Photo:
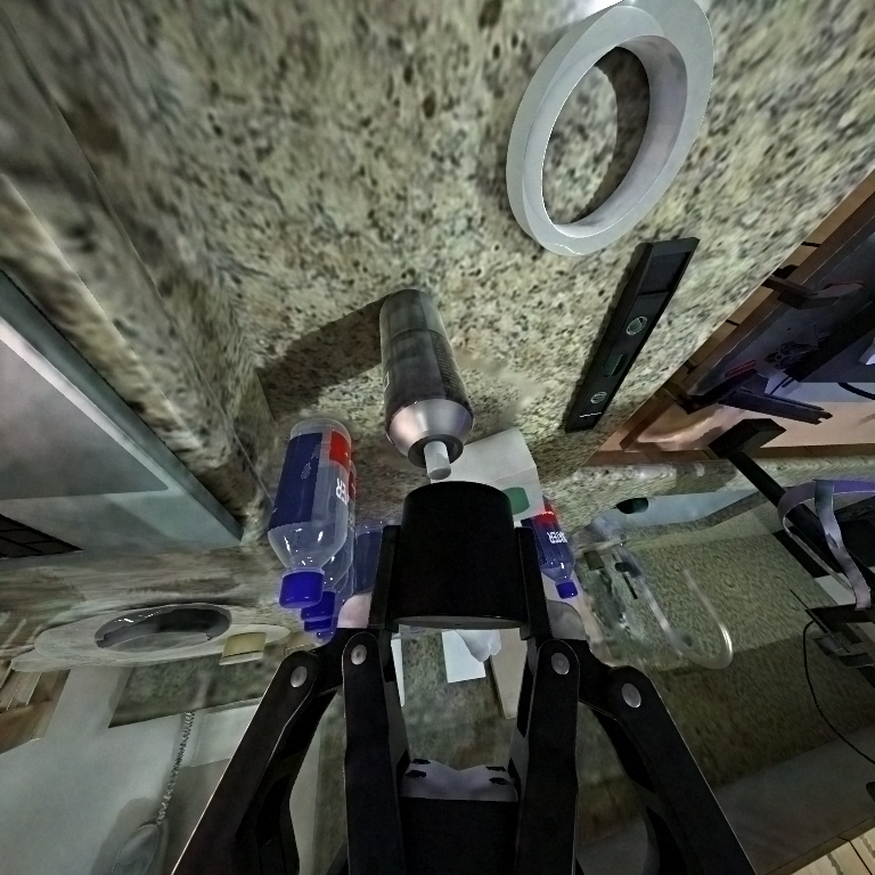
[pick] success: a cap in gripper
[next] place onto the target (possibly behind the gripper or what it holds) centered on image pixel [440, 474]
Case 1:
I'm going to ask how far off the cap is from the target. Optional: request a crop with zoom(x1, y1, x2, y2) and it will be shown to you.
zoom(380, 460, 530, 610)
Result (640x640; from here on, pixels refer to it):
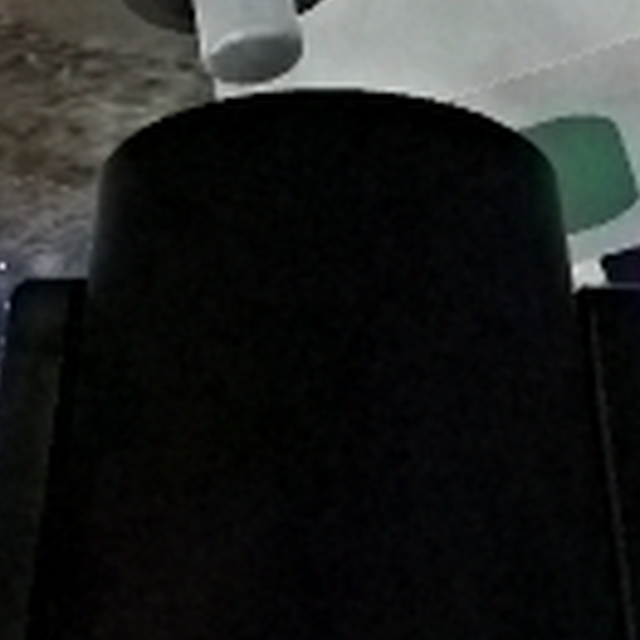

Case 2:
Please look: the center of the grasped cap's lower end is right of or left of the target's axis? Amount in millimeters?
right, 5 mm

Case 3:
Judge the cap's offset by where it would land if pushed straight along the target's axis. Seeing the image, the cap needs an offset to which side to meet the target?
The left

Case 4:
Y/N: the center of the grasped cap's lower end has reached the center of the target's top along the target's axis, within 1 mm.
no

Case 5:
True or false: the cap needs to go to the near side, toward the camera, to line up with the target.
True

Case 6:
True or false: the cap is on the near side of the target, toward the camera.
False
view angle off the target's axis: 59°
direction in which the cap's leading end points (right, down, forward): [0.03, -0.78, 0.62]
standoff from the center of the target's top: 16 mm
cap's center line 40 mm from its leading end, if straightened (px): (413, 603)

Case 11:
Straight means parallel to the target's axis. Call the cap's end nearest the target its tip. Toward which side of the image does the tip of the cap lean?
Right
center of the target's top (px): (255, 62)
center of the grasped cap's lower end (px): (325, 200)
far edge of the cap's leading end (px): (340, 285)
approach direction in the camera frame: [-0.16, -0.76, 0.63]
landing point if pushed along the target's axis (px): (299, 82)
